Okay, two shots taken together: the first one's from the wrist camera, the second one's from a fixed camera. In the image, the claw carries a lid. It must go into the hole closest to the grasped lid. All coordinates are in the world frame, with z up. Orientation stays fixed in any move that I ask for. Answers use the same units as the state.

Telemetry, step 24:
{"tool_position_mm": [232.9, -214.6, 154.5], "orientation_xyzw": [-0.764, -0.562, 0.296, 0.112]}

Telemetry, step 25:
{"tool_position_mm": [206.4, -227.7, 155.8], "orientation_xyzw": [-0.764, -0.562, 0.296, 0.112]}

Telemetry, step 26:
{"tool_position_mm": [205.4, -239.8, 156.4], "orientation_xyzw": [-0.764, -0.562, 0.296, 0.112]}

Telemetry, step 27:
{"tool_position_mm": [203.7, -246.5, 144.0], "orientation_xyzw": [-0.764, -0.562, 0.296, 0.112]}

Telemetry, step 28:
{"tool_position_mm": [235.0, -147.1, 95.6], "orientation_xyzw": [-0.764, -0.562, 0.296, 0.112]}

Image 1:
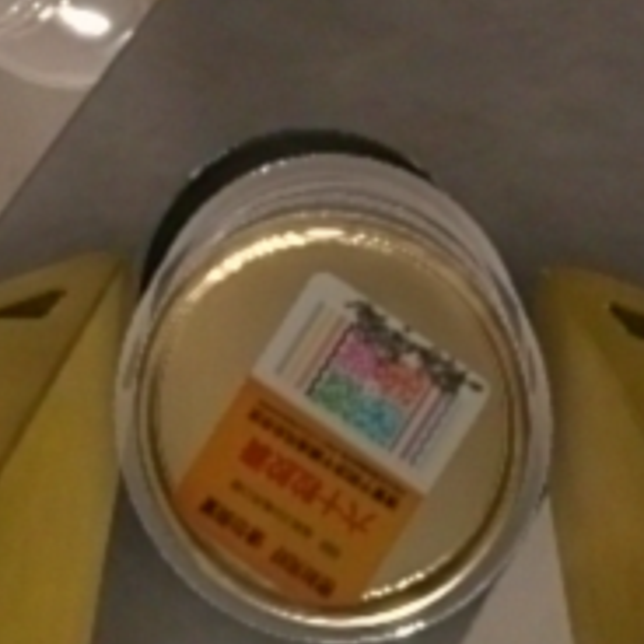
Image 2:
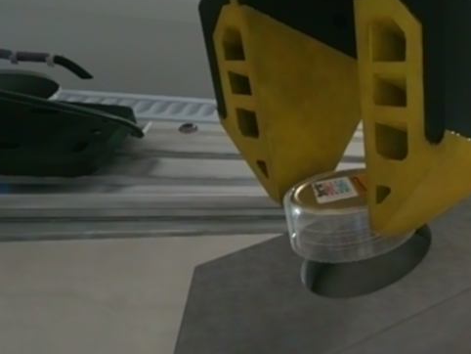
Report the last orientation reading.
[-0.764, -0.562, 0.296, 0.112]

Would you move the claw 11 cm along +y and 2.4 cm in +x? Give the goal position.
[259.0, -37.1, 95.6]

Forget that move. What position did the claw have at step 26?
[205.4, -239.8, 156.4]
